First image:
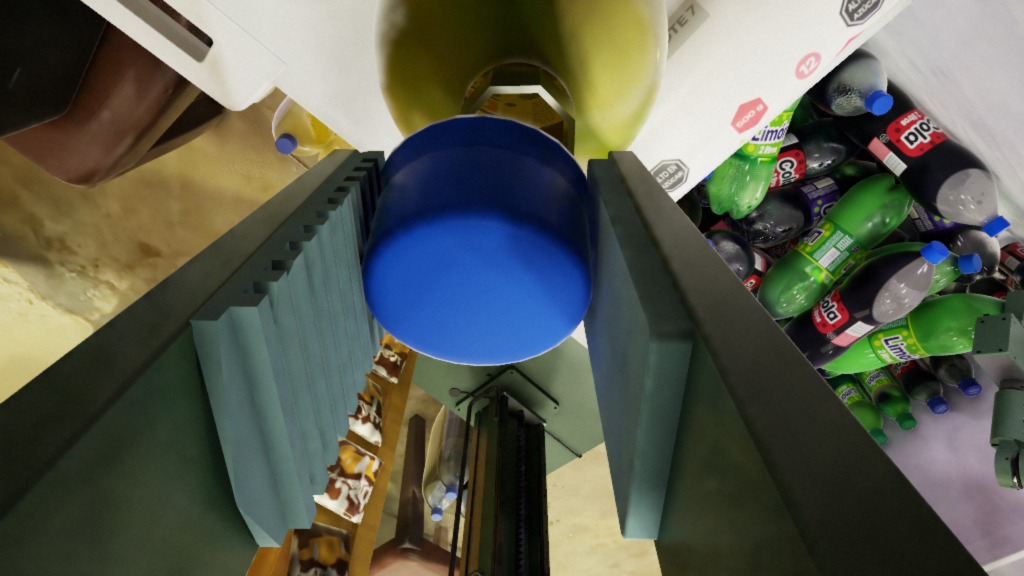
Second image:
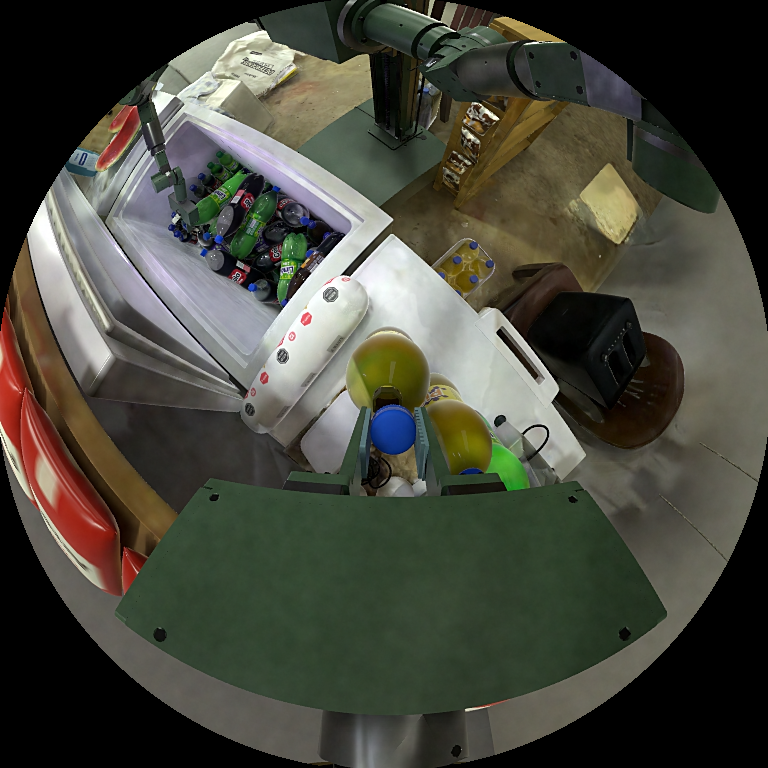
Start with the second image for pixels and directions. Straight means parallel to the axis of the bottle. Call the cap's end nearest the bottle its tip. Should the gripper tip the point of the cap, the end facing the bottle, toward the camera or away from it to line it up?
Toward the camera

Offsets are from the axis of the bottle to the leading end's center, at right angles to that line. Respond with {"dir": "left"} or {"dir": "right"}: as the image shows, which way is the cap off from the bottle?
{"dir": "right"}

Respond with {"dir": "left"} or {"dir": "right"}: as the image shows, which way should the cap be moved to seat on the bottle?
{"dir": "left"}

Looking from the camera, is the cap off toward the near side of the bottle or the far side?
Far side

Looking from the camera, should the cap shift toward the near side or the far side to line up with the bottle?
Near side

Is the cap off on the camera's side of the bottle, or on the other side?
the other side
